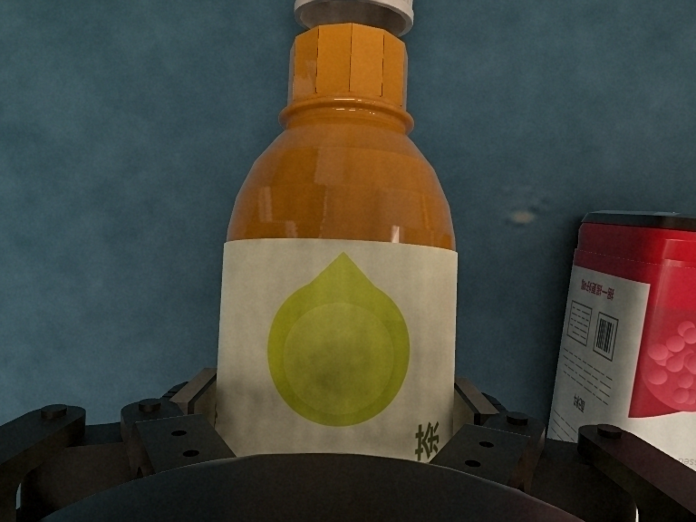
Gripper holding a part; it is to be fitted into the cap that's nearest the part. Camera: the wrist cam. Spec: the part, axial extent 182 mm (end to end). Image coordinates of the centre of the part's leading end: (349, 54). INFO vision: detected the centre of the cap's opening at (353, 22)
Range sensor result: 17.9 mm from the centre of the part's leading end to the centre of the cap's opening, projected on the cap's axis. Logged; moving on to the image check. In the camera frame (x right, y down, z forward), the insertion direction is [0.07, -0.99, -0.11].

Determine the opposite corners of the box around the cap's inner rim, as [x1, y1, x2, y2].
[300, 0, 405, 40]
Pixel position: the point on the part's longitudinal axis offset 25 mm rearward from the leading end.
(346, 135)
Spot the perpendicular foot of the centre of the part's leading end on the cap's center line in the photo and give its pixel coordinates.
(349, 75)
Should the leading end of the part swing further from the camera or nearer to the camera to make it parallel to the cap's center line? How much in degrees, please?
10° nearer
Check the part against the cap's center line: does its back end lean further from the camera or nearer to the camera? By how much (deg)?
10° nearer
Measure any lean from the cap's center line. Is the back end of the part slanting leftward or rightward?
It slants rightward.
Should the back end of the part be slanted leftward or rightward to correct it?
It should be slanted leftward.
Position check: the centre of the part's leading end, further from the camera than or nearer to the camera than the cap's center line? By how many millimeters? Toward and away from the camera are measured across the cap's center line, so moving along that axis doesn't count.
24.9 mm nearer
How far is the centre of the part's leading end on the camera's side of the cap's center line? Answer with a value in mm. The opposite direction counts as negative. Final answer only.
24.9
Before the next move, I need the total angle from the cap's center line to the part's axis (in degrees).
10
